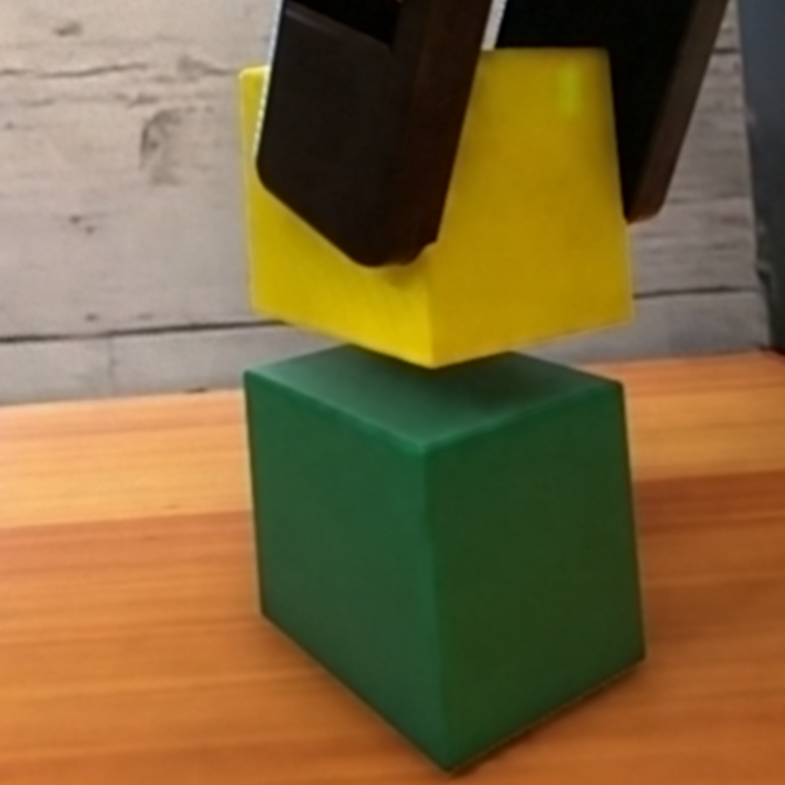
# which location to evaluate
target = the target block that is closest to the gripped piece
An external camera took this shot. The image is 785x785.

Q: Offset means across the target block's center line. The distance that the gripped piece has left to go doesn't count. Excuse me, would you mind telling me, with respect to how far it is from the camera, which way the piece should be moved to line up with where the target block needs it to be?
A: Nearer the camera
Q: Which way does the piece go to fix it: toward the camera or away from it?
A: Toward the camera, 1.2 mm.
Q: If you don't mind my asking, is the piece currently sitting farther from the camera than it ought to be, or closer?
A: farther
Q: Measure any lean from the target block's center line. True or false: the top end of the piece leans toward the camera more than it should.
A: False
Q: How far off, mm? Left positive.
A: -1.6 mm
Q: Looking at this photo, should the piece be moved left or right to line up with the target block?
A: It should be moved left.
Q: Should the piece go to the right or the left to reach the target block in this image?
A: The left
